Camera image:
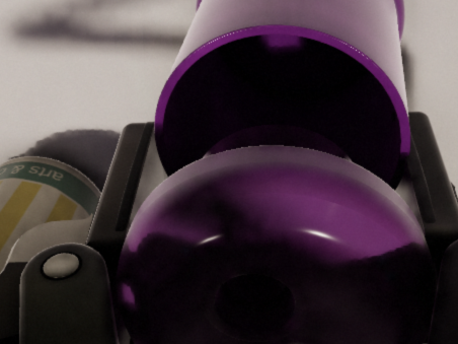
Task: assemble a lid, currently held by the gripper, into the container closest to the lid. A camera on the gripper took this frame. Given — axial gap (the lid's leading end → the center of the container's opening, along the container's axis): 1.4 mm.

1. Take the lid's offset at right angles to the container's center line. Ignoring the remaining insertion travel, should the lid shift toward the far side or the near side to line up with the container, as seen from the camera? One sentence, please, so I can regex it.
It should shift toward the near side.

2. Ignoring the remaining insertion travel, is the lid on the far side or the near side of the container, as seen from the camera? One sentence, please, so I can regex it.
It is on the far side.

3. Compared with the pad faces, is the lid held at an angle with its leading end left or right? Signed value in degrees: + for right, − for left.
1
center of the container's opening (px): (279, 142)
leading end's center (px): (276, 195)
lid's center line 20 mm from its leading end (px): (274, 279)
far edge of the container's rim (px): (265, 234)
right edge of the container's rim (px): (398, 161)
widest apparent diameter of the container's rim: 237 px
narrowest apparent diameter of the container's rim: 197 px
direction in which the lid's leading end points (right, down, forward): [0.08, -0.52, 0.85]
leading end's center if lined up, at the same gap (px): (278, 147)
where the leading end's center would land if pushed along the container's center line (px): (276, 190)
